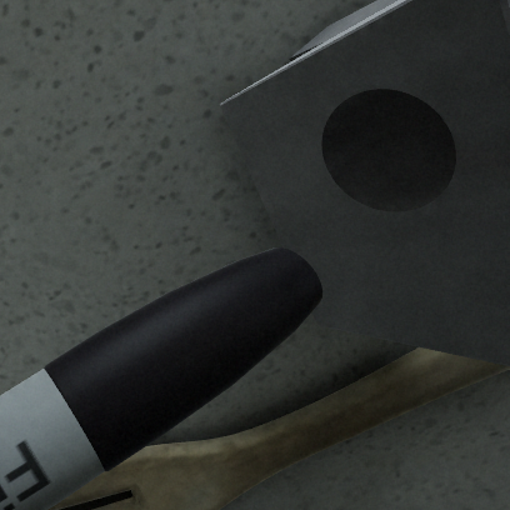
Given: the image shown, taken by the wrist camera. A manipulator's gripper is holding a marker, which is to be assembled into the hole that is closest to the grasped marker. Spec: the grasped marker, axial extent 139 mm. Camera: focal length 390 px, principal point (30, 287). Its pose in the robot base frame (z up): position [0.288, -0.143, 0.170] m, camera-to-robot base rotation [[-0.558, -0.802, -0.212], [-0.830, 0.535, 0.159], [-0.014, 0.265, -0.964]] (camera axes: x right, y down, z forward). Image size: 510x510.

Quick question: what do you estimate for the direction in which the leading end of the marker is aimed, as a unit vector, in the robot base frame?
[-0.08, -0.97, -0.23]

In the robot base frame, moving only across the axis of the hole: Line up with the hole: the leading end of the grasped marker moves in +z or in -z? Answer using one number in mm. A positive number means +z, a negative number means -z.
-3.4

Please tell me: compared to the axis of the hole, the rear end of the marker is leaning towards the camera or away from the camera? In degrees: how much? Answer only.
1° away

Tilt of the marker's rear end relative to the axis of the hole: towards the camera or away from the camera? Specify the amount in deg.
1° away

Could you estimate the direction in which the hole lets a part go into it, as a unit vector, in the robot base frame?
[-0.08, -0.96, -0.25]

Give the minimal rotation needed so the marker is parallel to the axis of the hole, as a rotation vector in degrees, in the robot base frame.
[1, 0, 0]

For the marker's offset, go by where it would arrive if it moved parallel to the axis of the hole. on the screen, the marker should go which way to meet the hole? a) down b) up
b

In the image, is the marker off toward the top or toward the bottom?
Bottom

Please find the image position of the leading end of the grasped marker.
(293, 276)

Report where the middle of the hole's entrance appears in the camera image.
(380, 154)

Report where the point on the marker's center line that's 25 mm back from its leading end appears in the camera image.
(189, 343)

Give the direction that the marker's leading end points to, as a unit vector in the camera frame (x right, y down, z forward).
[0.85, -0.51, 0.09]

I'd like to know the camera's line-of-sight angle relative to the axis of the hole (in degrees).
41

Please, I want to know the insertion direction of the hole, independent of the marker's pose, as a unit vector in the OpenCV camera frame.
[0.85, -0.52, 0.11]

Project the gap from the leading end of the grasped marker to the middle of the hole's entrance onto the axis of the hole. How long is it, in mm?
31.8 mm

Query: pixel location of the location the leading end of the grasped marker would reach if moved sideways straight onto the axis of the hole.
(261, 230)

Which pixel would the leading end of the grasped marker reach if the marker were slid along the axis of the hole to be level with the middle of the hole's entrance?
(413, 197)
